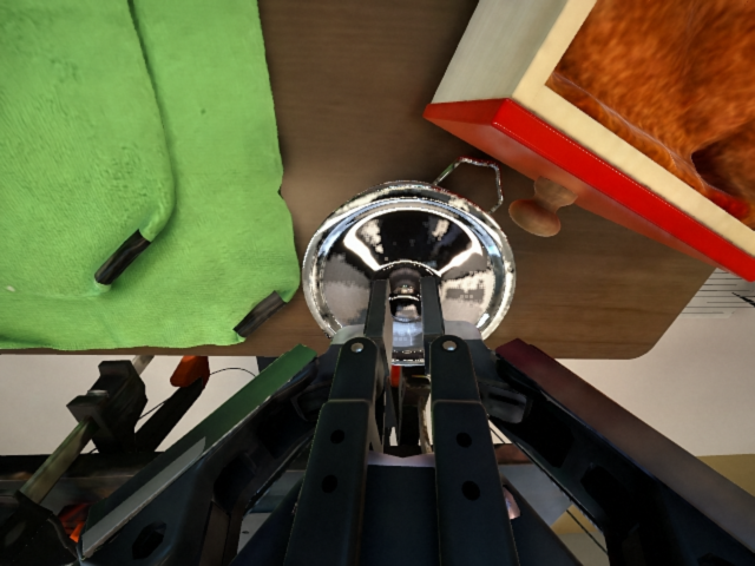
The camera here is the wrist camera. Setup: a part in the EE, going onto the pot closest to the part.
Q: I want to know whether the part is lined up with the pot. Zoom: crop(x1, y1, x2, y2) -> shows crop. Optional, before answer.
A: crop(210, 40, 530, 360)
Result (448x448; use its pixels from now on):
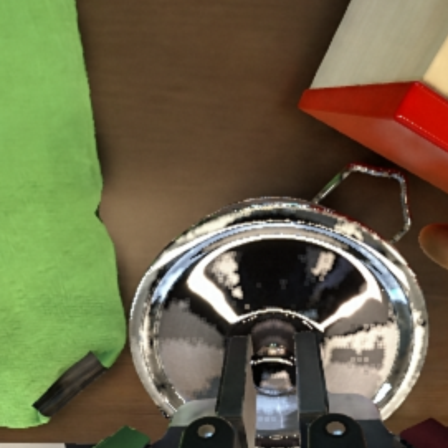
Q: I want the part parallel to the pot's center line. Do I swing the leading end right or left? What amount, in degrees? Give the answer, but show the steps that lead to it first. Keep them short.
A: Leading end at (273, 351)
10 mm back along its center line: (273, 369)
If it were straight, that would be at (277, 368)
The difference has a component of 4.1 px left
At about 3.16 px/mm, that's 4.1 / 3.16 = 1.3 mm
Its tail end leans asin(1.3 / 10) = 7° that way, so its leading end points right
Answer: Left, 7°
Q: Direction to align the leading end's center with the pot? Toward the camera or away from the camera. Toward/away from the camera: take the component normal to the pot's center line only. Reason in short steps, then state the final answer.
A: Leading end at (273, 351), pot at (268, 321)
Gap along the axis ≈ 31.4 mm
Pushed straight on, it lands at (263, 309)
Its miss has a component of 13.0 px toward the camera
Scale that way ≈ 2.13 px/mm
Offset = 13.0 / 2.13 = 6.1 mm
Answer: Away
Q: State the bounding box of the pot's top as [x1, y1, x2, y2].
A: [147, 196, 387, 411]
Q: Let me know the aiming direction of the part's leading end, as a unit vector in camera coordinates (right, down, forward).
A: [0.08, -0.53, 0.84]
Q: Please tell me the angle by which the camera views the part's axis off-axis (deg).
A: 34°
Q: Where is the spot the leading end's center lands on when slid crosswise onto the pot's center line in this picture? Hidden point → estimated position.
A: (279, 365)
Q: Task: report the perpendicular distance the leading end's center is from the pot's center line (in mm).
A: 6.2 mm
